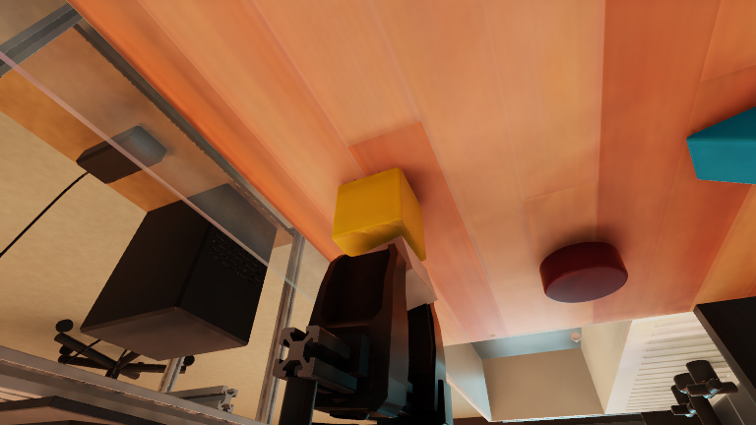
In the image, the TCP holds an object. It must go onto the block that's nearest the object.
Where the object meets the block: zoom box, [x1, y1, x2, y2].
[290, 200, 440, 350]
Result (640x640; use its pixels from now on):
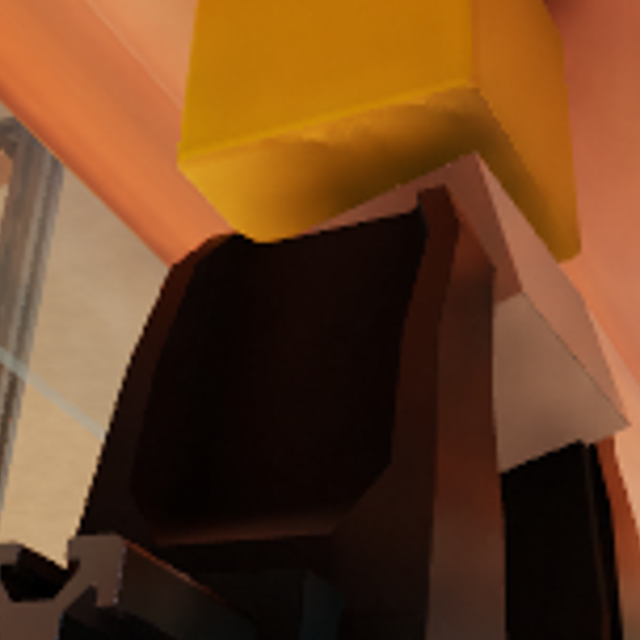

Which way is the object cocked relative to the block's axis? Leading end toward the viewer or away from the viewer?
away

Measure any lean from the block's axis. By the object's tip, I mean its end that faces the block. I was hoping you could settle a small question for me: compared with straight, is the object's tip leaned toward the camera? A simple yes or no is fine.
No

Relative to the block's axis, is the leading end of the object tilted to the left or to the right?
left

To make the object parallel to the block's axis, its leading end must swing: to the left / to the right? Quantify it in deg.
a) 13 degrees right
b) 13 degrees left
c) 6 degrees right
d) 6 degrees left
a

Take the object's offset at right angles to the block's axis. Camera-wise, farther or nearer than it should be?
Farther

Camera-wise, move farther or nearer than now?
Nearer

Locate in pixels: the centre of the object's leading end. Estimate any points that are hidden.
(390, 293)

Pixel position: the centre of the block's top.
(385, 216)

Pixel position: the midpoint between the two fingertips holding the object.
(424, 296)

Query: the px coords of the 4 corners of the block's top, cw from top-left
(167, 166), (476, 83), (587, 262), (312, 322)

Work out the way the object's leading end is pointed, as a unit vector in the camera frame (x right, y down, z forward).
[-0.22, -0.72, 0.66]

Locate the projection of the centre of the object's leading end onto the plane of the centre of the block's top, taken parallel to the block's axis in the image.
(391, 233)

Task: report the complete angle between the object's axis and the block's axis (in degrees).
14
